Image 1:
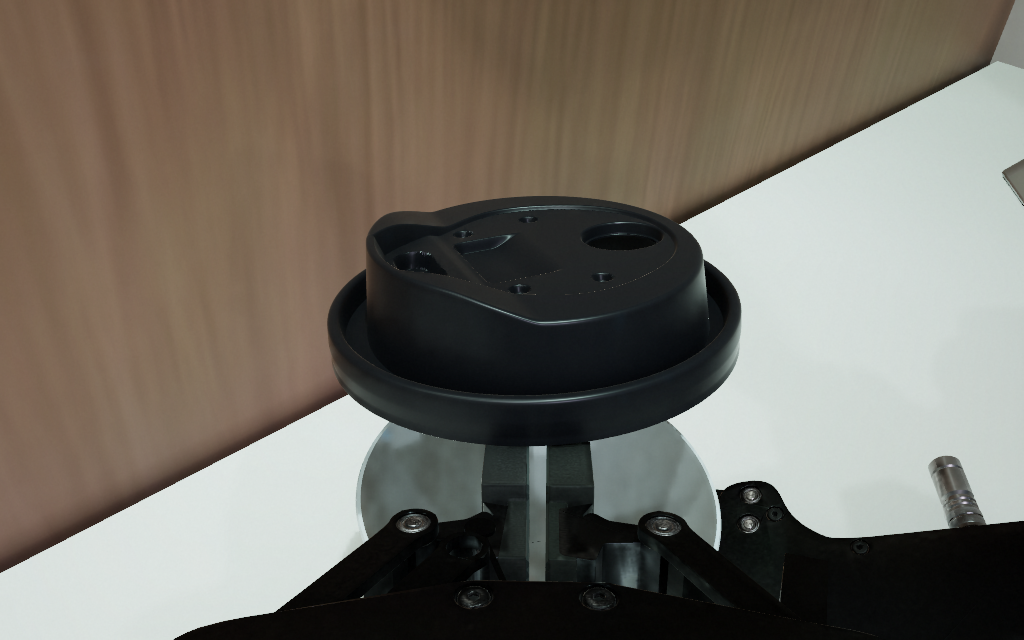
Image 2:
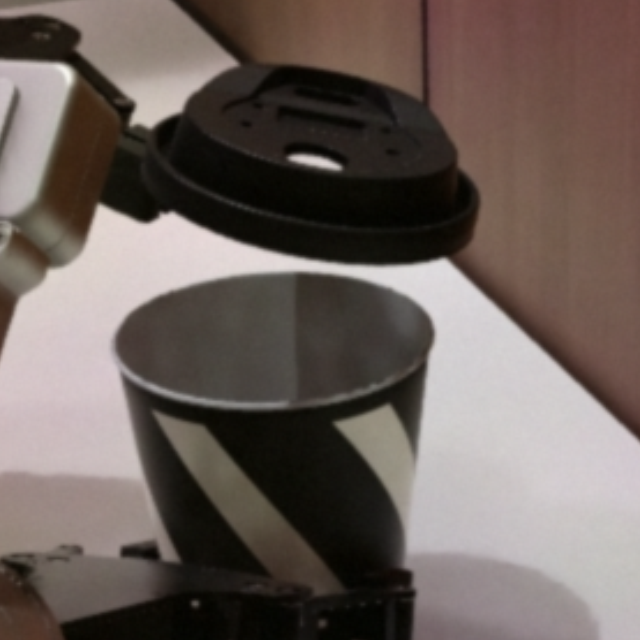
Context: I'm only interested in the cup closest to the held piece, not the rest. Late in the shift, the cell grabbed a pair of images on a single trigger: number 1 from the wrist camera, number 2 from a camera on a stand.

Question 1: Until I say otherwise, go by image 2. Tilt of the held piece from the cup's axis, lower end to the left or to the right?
Left
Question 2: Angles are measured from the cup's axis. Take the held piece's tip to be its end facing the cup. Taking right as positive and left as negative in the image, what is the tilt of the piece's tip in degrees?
-13°
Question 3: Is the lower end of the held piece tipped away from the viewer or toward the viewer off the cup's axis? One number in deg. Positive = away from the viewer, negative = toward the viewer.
-1
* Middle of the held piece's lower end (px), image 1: (533, 332)
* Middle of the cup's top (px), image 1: (539, 487)
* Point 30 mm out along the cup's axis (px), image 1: (551, 395)
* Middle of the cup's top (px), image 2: (273, 334)
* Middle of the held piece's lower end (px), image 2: (308, 197)
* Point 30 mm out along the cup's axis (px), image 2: (268, 231)
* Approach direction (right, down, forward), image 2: [0.02, 0.90, 0.44]
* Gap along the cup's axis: 39 mm
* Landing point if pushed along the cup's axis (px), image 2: (314, 333)
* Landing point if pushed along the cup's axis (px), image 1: (520, 455)
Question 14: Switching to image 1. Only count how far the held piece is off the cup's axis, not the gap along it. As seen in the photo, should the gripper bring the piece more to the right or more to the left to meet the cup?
It should bring it more to the right.
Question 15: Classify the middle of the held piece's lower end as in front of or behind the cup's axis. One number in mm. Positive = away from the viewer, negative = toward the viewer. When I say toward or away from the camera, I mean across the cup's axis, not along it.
10
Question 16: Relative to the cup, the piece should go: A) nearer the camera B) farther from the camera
A
